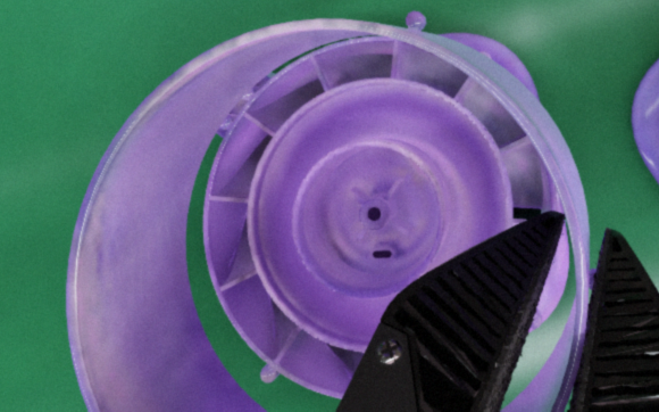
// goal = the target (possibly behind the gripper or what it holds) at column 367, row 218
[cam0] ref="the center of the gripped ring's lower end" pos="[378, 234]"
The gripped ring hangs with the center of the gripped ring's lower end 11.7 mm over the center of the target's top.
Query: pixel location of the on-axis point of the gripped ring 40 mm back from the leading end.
[332, 272]
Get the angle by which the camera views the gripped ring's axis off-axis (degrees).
19.2 degrees
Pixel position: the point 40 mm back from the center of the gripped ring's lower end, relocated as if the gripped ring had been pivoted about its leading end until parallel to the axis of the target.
[343, 263]
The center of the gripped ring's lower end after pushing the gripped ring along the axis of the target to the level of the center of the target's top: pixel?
[386, 228]
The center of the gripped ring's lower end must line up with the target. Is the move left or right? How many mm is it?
left, 6.1 mm
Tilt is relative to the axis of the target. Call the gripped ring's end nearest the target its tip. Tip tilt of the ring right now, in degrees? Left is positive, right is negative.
-3.7°
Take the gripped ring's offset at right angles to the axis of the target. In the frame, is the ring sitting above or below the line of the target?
Below
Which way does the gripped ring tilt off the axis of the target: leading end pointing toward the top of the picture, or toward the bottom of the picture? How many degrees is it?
up, 2.8 degrees
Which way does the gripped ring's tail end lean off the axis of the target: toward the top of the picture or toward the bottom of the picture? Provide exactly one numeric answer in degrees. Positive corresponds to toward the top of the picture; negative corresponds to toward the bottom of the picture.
-2.8
